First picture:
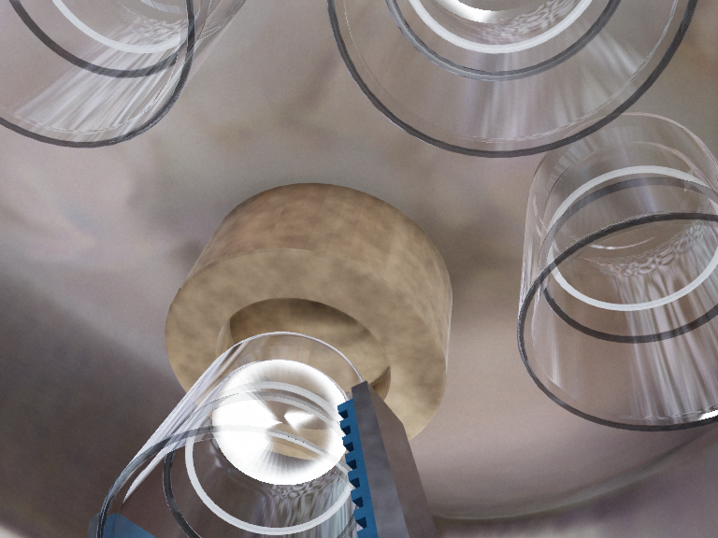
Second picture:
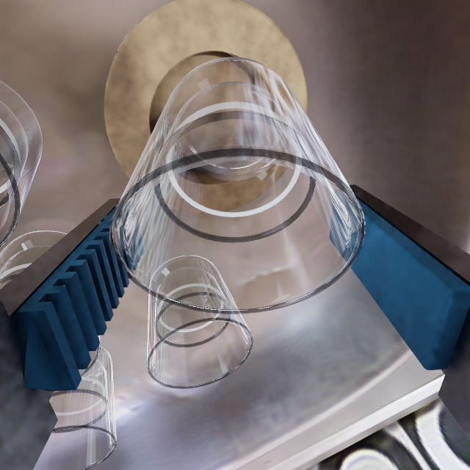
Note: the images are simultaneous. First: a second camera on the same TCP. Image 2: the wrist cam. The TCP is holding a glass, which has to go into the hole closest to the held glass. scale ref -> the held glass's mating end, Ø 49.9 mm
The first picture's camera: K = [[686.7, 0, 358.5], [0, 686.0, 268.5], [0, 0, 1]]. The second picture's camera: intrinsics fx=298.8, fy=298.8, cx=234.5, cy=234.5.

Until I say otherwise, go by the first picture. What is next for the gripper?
Swing the glass's back end 20.5 degrees away from the viewer, pivoting on its leading end. Shift the glass 1 mm to the right and 4 mm toward the viewer. Then guide it straight in.
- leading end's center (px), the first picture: (286, 409)
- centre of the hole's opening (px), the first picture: (302, 368)
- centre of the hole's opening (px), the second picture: (215, 125)
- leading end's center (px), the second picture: (232, 126)
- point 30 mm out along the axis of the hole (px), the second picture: (237, 148)
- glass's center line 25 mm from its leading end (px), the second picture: (234, 166)
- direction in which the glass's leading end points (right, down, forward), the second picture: [-0.03, -0.75, 0.66]
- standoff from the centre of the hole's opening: 12 mm
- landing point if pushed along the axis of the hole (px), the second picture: (223, 118)
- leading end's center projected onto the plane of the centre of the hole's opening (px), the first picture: (296, 377)
